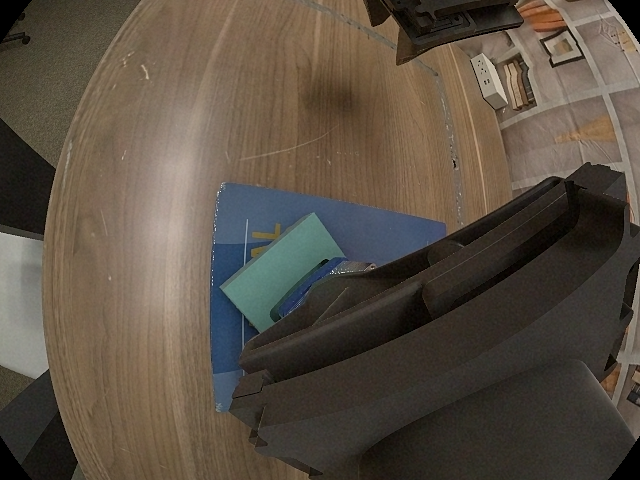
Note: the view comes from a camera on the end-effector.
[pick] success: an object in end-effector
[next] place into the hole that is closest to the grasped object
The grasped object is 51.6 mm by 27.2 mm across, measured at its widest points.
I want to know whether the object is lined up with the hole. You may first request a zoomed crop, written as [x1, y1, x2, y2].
[230, 230, 400, 400]
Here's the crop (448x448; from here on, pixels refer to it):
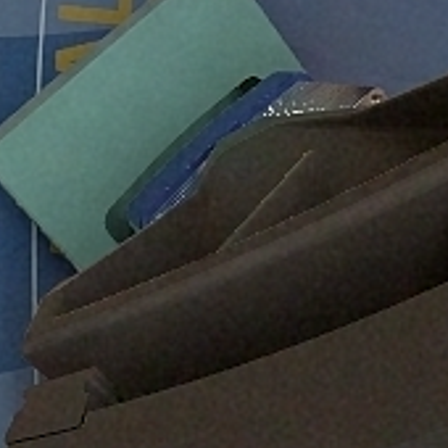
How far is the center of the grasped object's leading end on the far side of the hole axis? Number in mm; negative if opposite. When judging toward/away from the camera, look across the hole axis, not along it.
-1
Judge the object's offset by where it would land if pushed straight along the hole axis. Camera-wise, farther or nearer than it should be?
Nearer
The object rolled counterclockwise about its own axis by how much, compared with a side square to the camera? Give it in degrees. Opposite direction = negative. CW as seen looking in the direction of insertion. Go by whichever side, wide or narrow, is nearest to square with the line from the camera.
-29
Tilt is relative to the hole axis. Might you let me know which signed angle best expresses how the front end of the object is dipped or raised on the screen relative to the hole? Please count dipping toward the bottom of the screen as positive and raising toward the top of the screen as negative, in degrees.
-4°
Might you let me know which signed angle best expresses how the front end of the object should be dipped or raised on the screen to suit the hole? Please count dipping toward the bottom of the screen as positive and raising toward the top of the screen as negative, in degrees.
+4°
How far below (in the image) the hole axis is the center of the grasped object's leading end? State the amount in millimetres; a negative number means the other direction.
-3
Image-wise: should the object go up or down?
Down
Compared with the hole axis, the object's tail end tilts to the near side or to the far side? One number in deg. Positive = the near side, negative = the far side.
0
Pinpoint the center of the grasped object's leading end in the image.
[230, 173]
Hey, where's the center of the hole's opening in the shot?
[214, 184]
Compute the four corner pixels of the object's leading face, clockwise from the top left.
[114, 205], [275, 60], [330, 143], [184, 285]
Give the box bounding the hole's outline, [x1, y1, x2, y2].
[93, 65, 317, 303]
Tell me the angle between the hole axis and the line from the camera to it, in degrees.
27
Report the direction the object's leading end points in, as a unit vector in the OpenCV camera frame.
[-0.45, 0.02, 0.89]
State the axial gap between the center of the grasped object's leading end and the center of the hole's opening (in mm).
9
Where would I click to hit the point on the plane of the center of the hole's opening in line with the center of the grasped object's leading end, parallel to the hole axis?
[213, 169]
